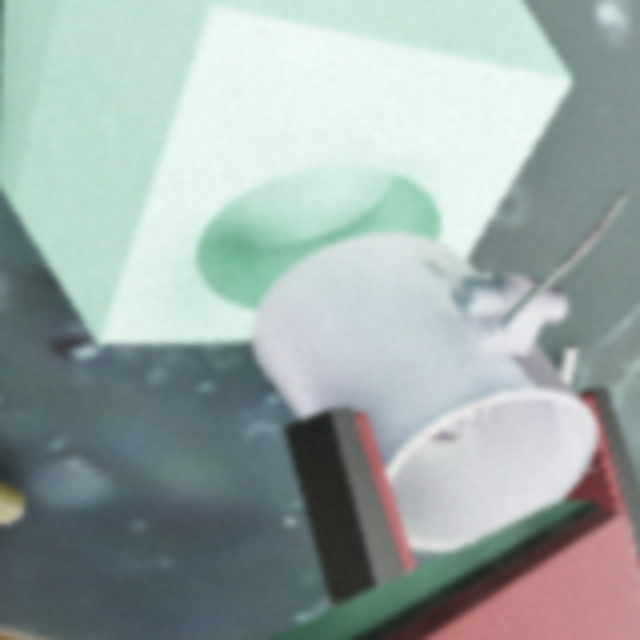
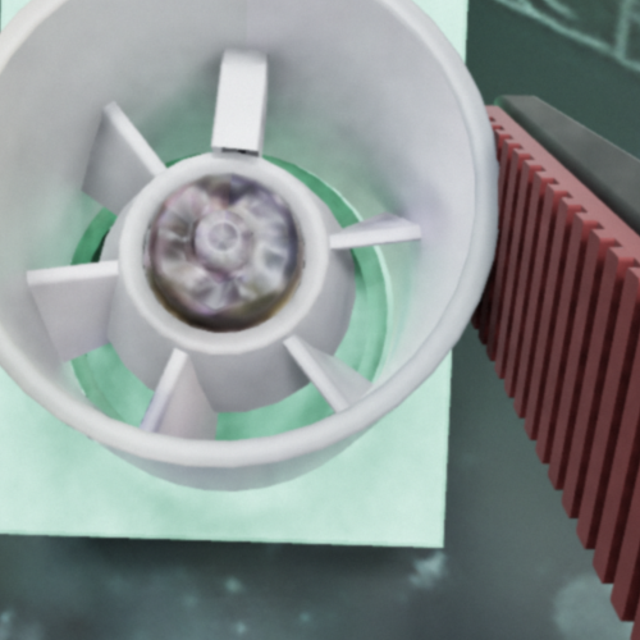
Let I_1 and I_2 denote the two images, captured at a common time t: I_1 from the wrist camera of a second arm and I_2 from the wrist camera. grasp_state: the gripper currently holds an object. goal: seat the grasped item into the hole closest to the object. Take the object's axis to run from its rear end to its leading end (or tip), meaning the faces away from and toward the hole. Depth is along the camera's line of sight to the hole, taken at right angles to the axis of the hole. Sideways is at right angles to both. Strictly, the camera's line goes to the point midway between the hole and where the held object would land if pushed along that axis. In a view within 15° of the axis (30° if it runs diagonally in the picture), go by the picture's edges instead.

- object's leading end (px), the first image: (373, 320)
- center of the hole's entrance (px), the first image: (326, 244)
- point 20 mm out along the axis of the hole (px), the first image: (367, 309)
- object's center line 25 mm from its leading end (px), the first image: (427, 389)
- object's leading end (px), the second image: (227, 310)
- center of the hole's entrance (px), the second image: (225, 313)
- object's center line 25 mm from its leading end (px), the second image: (224, 266)
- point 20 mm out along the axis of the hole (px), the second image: (226, 309)
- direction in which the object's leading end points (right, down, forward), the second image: [0.01, 0.14, 0.99]
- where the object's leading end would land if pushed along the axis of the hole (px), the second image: (226, 314)
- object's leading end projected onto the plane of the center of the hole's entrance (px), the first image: (326, 245)
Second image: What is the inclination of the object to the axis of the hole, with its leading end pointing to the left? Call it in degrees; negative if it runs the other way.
-1
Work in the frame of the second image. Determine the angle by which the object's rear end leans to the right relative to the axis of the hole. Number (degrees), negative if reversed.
-1
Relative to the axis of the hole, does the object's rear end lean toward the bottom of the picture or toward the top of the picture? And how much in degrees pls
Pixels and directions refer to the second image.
11 degrees up
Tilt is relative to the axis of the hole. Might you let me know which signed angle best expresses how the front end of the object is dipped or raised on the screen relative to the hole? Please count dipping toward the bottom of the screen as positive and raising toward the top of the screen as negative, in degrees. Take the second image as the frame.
+11°
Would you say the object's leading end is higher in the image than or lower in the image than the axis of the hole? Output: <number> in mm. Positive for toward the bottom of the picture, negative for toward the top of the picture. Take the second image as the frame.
0.2
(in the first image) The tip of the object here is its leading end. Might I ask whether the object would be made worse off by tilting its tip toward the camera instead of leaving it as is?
No
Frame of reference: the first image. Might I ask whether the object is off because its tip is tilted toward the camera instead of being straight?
No
